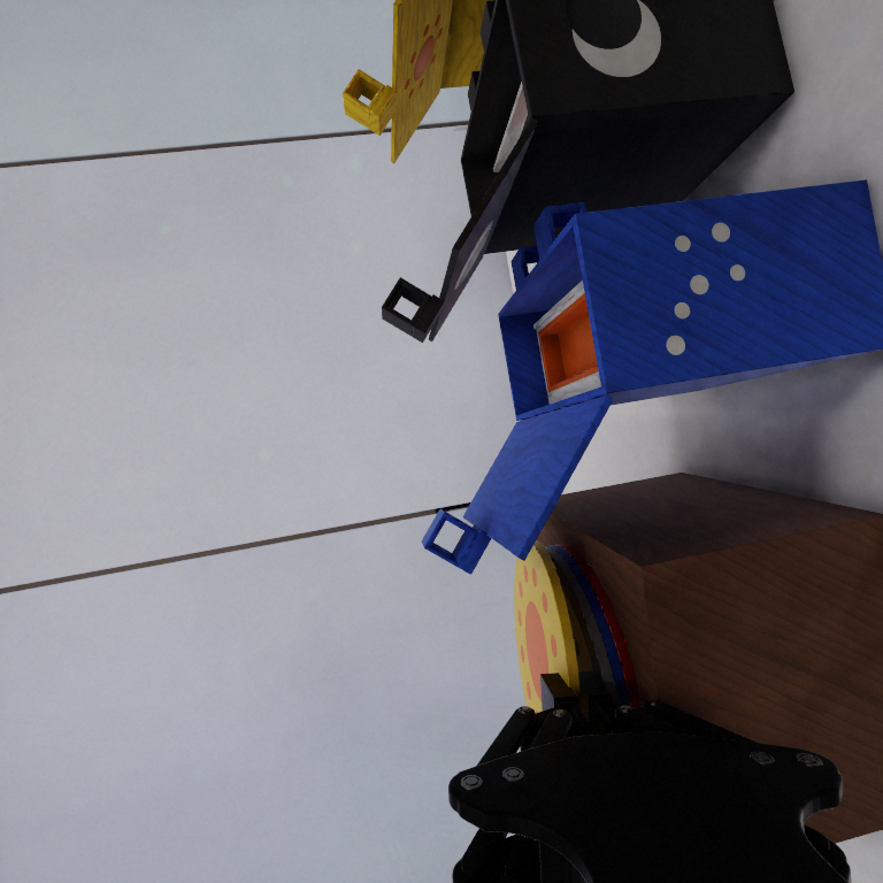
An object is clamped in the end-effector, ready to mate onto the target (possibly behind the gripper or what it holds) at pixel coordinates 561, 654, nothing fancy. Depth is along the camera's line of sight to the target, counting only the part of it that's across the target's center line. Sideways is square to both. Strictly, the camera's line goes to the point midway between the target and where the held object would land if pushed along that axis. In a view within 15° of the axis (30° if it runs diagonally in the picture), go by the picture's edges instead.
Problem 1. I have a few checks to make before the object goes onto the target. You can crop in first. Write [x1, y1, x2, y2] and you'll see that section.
[340, 410, 740, 810]
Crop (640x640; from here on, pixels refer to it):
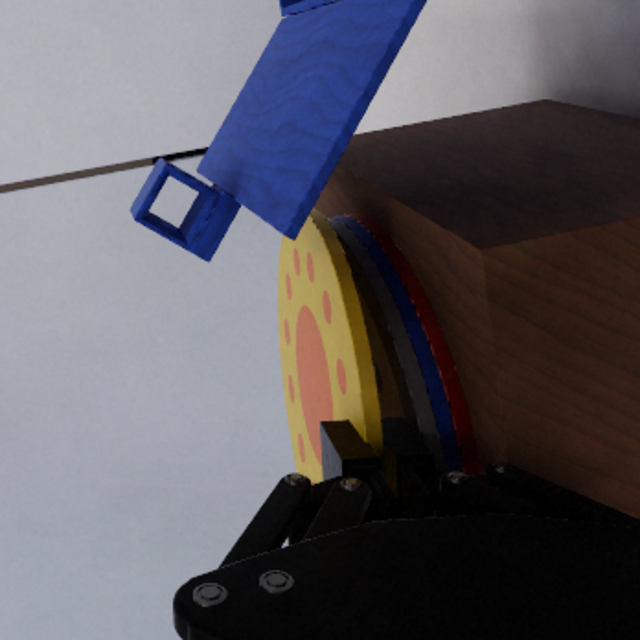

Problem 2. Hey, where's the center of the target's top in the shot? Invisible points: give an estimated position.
(353, 390)

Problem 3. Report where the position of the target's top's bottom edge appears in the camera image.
(409, 589)

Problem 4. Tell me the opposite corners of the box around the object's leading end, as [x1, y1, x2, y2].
[289, 208, 386, 587]

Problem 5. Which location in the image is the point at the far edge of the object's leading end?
(296, 390)

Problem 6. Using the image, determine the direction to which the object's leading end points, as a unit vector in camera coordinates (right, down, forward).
[1.00, -0.04, 0.06]

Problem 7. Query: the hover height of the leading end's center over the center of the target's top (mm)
7.5 mm

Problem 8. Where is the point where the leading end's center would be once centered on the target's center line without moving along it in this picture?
(327, 396)

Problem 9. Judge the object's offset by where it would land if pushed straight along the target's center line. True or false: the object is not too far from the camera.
True

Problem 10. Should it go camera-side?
No.

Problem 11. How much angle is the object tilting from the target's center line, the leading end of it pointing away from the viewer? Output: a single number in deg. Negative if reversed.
0

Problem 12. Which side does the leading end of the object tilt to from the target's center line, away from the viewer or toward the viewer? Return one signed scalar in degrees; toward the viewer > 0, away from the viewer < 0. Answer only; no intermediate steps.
0

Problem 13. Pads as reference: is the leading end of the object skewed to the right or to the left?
Right

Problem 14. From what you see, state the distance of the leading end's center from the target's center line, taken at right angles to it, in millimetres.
5.6 mm
